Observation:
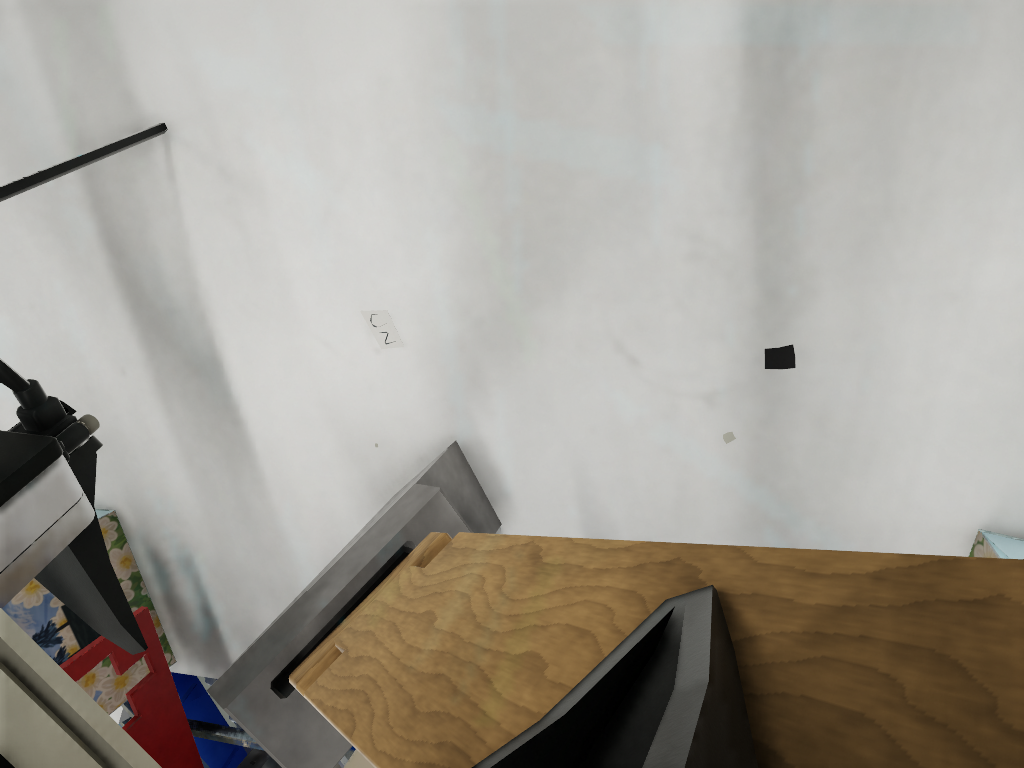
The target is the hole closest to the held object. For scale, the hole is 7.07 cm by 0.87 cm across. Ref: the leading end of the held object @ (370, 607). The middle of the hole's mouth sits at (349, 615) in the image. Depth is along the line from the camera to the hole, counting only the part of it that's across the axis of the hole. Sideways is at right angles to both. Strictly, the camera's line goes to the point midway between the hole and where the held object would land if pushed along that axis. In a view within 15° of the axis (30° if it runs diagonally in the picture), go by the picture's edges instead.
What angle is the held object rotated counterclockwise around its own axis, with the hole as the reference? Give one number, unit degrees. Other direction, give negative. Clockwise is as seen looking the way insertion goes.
0
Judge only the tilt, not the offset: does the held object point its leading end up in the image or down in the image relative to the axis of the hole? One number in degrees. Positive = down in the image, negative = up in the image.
1
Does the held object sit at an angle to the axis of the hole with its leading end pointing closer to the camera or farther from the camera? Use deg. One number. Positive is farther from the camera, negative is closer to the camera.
11
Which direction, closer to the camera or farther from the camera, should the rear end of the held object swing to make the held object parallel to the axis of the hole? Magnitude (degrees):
Farther, 11 degrees
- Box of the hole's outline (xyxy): [270, 540, 419, 698]
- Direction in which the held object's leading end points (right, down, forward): [-0.46, 0.15, 0.88]
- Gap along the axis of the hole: 14.4 mm
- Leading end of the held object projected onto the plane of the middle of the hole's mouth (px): (353, 599)
